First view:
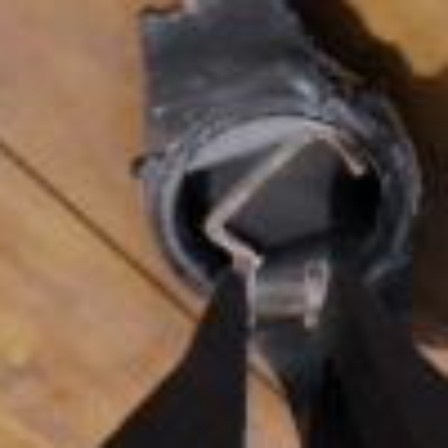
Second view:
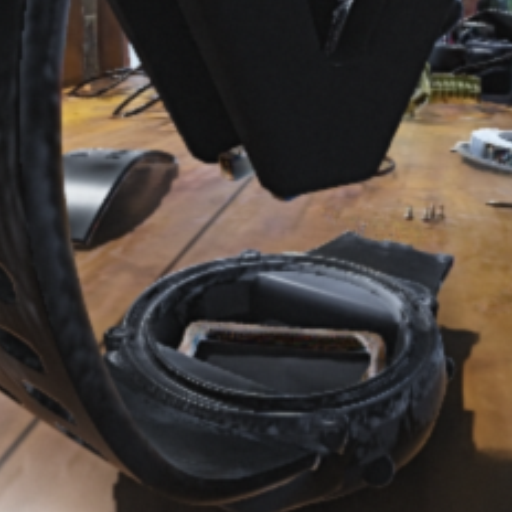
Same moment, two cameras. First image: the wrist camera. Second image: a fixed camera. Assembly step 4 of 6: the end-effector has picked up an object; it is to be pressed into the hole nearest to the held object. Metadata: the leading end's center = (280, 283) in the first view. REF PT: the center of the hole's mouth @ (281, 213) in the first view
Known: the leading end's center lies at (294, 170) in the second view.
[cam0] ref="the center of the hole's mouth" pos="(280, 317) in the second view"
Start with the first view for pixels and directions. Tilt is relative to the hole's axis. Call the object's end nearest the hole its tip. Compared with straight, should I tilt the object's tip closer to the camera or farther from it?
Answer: Farther from the camera.
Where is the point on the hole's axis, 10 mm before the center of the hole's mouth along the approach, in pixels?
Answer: (281, 250)
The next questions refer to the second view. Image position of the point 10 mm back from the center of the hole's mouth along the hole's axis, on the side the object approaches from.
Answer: (282, 252)
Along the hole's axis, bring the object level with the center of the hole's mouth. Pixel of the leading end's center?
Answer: (290, 312)
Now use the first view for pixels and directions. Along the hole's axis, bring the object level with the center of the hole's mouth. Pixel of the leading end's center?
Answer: (279, 204)
